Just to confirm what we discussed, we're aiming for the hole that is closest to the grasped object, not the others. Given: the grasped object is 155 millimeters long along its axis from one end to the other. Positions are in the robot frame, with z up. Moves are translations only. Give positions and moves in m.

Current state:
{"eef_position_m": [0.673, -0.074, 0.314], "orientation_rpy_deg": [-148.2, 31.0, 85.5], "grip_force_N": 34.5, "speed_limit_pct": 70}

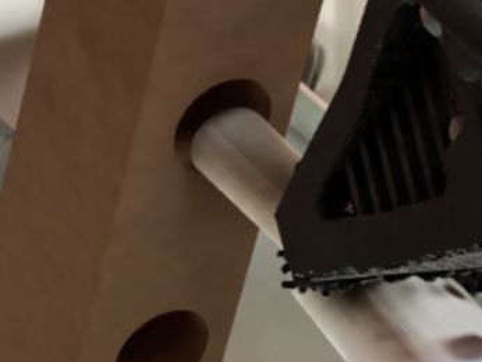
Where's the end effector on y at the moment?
-0.074
